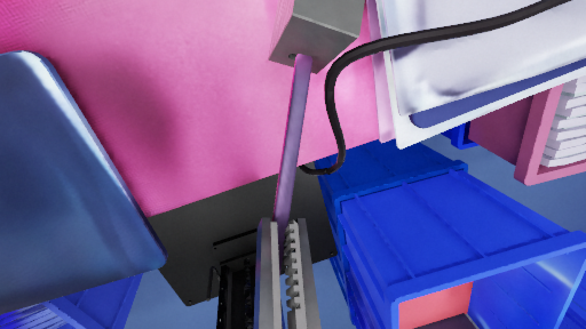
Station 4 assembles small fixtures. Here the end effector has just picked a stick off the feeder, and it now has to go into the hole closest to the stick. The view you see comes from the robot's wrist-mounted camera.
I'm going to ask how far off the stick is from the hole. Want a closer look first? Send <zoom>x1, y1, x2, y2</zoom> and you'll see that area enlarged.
<zoom>240, 10, 360, 130</zoom>
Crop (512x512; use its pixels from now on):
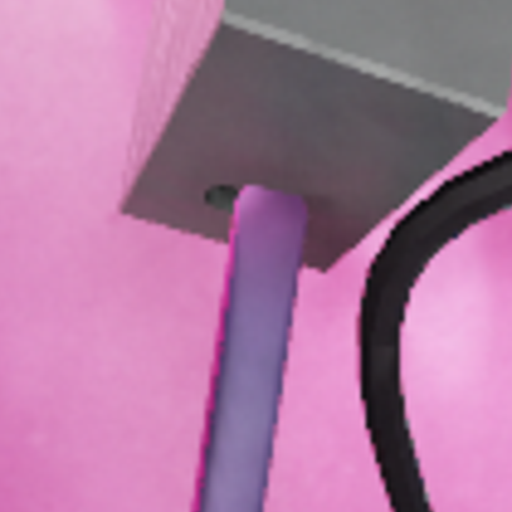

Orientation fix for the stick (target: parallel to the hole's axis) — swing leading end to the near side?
No

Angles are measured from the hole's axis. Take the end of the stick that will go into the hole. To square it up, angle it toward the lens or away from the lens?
Away from the lens

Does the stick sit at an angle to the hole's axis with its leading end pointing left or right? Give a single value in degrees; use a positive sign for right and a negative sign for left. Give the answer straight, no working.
-1.1

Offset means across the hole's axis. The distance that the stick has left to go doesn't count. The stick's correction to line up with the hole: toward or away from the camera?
Away

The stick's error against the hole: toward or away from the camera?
Toward

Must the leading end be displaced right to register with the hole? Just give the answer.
No

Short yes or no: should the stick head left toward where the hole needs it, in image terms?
Yes

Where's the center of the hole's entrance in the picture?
[244, 204]

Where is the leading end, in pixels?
[274, 191]

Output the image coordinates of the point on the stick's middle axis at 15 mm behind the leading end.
[251, 349]

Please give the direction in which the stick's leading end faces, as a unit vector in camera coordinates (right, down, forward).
[0.15, -0.98, -0.14]

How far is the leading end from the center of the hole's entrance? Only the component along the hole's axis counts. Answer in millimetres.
2.0 mm

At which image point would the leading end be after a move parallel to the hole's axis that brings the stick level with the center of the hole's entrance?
[277, 172]

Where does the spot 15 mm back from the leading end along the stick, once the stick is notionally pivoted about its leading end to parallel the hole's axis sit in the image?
[250, 341]
